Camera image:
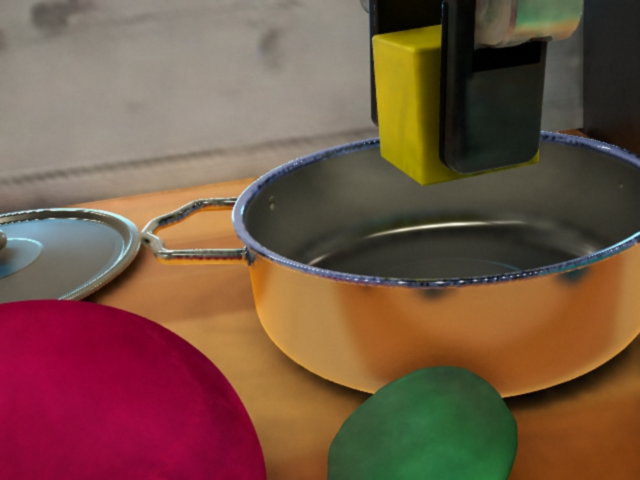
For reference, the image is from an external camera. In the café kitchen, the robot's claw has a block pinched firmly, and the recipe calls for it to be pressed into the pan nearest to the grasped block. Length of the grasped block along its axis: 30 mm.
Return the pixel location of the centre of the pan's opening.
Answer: (442, 186)

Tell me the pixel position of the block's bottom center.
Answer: (456, 160)

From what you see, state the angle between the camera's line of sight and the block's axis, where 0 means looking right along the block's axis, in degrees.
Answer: 72.3 degrees

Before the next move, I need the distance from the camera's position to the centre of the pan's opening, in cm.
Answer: 18.1 cm

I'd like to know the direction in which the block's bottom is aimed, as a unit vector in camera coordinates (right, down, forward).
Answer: [0.12, 0.92, 0.38]

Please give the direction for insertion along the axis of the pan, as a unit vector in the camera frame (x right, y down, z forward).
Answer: [0.10, 0.92, 0.39]

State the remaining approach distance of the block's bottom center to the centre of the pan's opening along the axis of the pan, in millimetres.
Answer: 4.0 mm

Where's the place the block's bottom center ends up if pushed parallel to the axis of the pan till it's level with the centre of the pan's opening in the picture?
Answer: (456, 176)

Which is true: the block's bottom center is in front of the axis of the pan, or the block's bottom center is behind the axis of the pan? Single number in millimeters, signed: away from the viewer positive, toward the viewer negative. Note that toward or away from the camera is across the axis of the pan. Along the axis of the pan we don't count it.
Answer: 6.8

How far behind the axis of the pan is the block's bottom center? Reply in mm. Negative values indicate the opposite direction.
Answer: 6.8

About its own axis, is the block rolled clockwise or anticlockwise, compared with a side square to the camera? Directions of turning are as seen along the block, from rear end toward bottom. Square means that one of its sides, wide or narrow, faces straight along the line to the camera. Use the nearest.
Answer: anticlockwise

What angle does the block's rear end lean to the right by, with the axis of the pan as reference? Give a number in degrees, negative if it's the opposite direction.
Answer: -0.8
